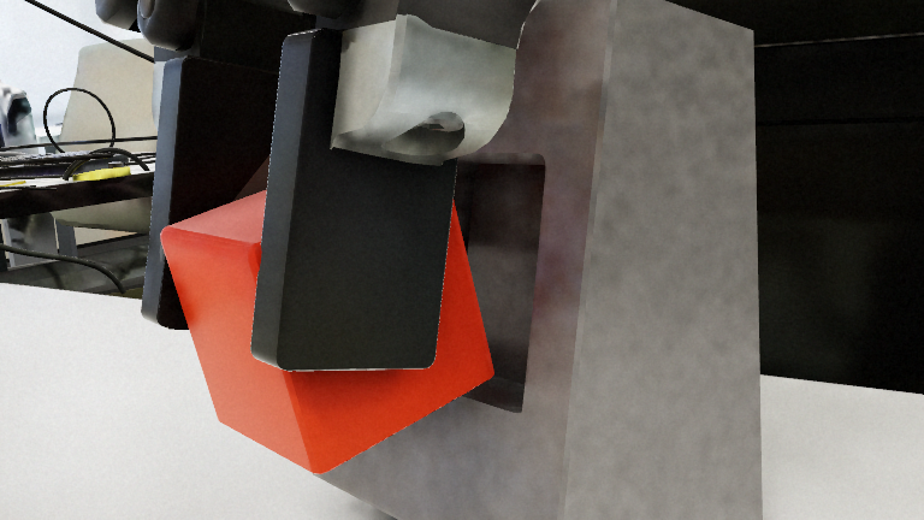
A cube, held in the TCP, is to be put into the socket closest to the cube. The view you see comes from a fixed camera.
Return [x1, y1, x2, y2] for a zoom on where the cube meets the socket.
[150, 10, 650, 510]
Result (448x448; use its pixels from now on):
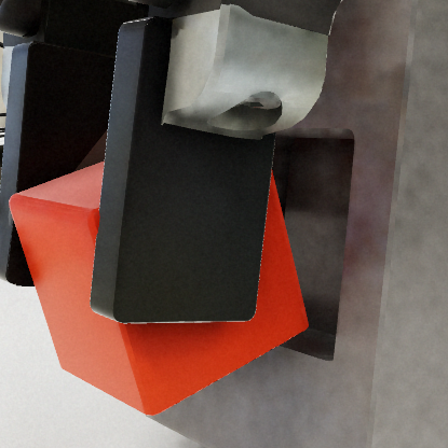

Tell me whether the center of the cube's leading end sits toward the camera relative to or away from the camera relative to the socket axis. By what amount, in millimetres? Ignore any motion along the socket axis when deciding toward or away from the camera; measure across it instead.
away, 0.3 mm
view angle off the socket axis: 51.4°
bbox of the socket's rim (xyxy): [199, 126, 357, 363]

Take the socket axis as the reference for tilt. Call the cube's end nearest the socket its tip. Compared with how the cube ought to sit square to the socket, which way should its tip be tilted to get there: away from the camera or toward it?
Away from the camera

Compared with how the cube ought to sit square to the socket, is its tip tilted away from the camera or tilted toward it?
Toward it

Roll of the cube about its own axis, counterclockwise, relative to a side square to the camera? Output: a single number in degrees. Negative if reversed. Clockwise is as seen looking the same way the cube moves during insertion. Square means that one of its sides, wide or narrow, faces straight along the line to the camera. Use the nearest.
-19.0
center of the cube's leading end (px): [233, 228]

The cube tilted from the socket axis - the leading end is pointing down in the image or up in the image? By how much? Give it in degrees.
up, 23.2°

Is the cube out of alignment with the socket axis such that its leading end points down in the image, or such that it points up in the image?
up
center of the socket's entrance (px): [270, 234]
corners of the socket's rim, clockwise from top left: [217, 126], [357, 128], [333, 363], [199, 319]
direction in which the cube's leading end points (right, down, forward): [0.76, -0.35, 0.55]
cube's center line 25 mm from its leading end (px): [97, 289]
